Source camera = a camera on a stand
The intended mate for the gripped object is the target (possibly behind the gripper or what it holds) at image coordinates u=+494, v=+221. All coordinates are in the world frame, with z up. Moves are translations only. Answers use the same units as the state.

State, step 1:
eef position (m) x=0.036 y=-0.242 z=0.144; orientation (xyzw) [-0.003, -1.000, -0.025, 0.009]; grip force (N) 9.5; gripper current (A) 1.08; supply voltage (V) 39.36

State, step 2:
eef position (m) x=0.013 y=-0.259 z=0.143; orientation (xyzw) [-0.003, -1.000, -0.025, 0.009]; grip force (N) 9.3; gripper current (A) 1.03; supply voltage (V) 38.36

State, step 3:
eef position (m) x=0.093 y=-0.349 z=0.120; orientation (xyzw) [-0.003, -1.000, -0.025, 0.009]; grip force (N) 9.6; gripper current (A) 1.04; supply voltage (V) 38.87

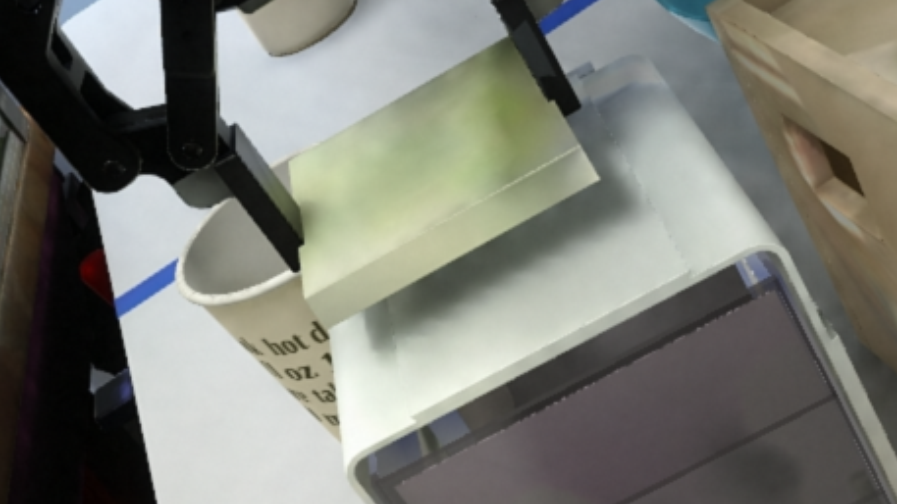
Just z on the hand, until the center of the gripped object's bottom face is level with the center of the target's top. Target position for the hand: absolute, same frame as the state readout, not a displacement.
x=0.093 y=-0.349 z=0.104

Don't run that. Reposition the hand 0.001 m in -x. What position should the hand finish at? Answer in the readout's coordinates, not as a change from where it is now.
x=0.092 y=-0.349 z=0.120

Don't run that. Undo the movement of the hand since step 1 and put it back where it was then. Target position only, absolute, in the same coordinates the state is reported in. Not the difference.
x=0.036 y=-0.242 z=0.144
